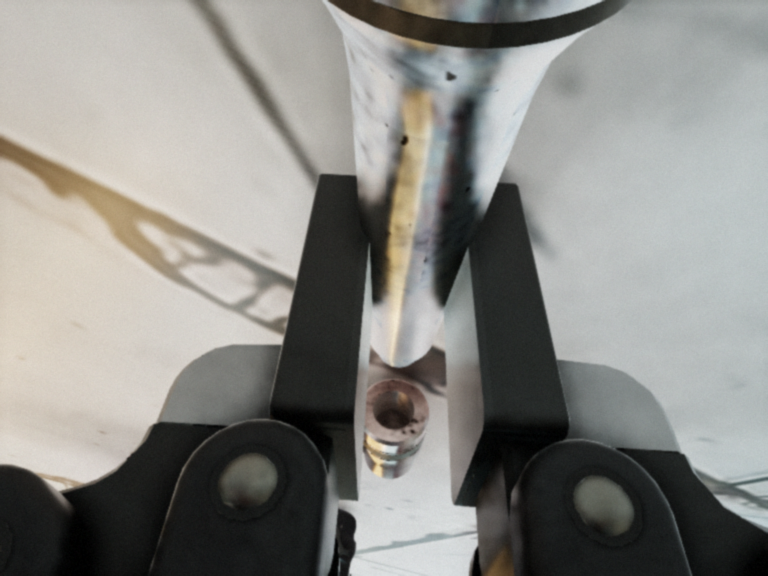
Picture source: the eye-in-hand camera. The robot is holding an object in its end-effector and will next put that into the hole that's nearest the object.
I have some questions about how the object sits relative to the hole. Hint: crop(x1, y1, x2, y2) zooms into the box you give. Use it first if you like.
crop(260, 180, 580, 500)
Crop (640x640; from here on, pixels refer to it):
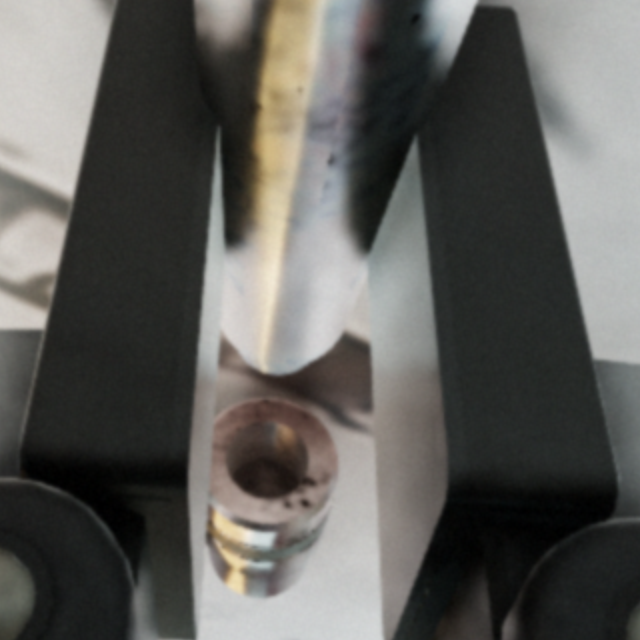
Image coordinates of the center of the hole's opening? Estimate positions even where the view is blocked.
[267, 459]
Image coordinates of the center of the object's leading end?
[277, 331]
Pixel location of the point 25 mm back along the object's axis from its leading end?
[287, 269]
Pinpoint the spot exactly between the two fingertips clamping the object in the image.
[306, 119]
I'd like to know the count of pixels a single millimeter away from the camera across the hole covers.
6.2
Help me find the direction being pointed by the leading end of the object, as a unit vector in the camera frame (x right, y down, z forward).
[-0.01, 0.36, 0.93]
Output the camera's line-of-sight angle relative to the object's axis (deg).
15
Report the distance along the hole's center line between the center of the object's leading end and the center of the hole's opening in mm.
34.5 mm
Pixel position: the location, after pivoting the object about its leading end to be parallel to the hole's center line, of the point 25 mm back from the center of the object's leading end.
[288, 207]
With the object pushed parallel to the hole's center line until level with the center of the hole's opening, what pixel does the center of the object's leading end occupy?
[267, 450]
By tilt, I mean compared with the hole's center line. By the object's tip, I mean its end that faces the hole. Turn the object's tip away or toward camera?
toward
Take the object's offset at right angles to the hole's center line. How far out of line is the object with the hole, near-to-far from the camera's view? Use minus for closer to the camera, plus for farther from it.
+1.5 mm
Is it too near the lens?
No
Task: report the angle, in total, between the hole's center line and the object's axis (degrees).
17
